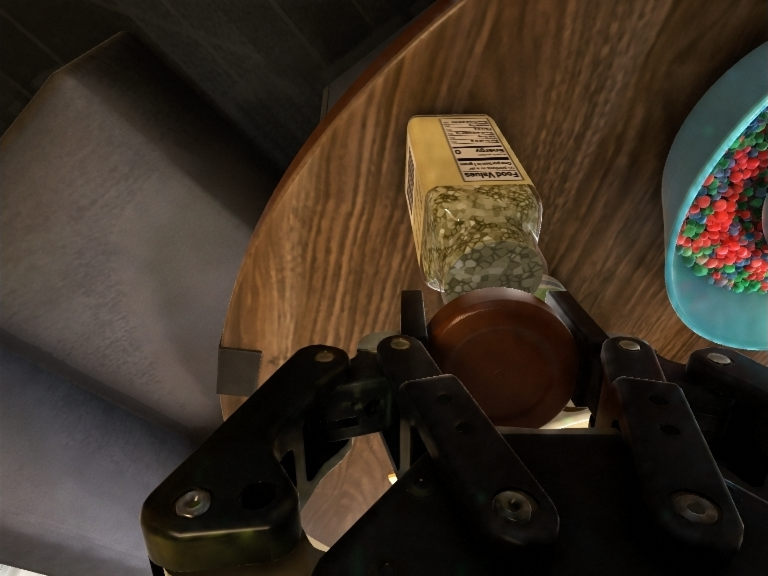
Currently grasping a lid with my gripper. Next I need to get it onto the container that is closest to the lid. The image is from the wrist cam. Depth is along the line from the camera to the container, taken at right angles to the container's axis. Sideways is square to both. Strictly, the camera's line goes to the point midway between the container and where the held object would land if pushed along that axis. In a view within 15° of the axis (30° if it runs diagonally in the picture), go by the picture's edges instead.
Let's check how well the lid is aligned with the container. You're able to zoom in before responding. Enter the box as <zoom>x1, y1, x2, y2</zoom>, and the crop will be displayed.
<zoom>320, 180, 640, 500</zoom>
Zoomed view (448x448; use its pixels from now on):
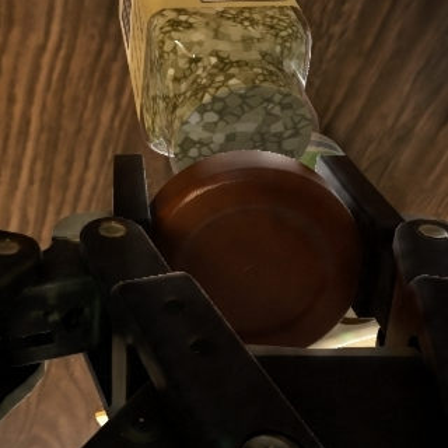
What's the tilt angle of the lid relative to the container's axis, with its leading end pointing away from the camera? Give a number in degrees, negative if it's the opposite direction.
22
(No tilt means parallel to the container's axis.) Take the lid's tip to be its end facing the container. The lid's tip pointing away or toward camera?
away
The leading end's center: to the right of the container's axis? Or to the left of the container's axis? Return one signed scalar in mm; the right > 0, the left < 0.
-7.8
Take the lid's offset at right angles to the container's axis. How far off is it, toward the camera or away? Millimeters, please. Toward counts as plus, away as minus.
-1.5 mm
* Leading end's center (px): [241, 246]
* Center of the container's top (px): [243, 145]
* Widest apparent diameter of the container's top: 155 px
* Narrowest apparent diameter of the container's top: 110 px
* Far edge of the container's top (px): [259, 195]
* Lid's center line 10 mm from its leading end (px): [250, 269]
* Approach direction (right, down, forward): [-0.07, -0.64, 0.76]
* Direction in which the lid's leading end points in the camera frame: [0.04, -0.33, 0.94]
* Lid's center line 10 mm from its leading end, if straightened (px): [253, 283]
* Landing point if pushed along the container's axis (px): [214, 160]
